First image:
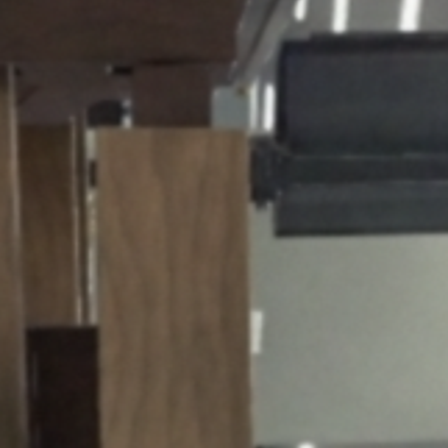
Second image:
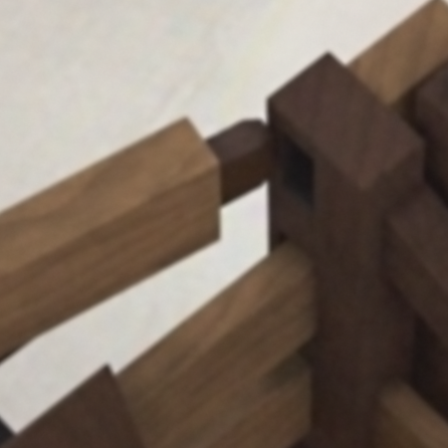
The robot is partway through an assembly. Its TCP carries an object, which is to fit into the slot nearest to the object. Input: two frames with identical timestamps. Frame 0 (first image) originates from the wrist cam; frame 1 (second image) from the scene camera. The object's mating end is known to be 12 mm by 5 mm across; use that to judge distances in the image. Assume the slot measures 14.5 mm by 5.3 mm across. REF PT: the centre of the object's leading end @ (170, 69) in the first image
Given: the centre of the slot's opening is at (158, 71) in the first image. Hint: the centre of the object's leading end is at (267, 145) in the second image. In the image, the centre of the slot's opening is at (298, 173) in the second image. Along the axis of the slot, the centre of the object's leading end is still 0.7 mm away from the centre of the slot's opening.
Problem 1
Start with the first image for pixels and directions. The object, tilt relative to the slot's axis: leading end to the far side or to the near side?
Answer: far side

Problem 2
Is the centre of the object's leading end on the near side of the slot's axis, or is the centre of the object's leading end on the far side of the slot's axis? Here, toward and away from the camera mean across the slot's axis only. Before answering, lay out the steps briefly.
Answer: The first image: leading end at (170, 69), slot at (158, 71)
The second image: leading end at (267, 145), slot at (298, 173)
Let g be the gap along the axis, d the offset away from the first image's camera, and s the offset to the right in the first image
s ≈ 1.9 mm
In the first image it looks -0.3 mm out along the axis: 0.98 g + 0.19 d = -0.3
In the second image it looks -5.7 mm across the axis (down is positive): 0.91 d - 0.41 s = -5.7
Solving: g = 0.7 mm, d = -5.4 mm
Answer: near side

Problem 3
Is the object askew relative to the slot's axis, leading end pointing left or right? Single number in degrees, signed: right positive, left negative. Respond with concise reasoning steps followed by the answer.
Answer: Leading end at (170, 69)
50 mm back along its center line: (176, 403)
If it were straight, that would be at (175, 401)
The difference has a component of 0.2 px right
At about 6.54 px/mm, that's 0.2 / 6.54 = 0.0 mm
Its tail end leans asin(0.0 / 50) = 0° that way
Answer: 0

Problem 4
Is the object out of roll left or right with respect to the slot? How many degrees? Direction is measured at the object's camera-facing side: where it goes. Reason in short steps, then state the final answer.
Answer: Across its leading end, its midline runs from (132, 68) to (208, 69)
Matched to the slot, that would run from (132, 68) to (208, 69)
So it's rolled about 0°
Answer: 0°

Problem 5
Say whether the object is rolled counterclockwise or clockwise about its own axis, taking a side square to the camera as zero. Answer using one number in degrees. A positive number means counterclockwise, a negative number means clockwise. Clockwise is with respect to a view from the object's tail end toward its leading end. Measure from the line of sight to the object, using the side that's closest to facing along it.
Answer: -1
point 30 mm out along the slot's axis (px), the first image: (161, 267)
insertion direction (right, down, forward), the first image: [-0.01, -0.99, -0.16]
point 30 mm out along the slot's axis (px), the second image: (135, 300)
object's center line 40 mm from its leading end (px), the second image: (17, 276)
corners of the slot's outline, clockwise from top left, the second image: (284, 133), (312, 160), (311, 212), (284, 186)
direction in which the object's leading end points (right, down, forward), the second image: [0.85, -0.45, 0.26]
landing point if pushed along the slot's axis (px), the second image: (271, 141)
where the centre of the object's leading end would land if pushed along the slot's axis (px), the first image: (170, 63)

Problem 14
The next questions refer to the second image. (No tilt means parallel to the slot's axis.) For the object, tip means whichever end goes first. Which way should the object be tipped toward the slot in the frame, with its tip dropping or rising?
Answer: rising

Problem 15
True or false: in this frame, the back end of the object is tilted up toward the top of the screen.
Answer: True
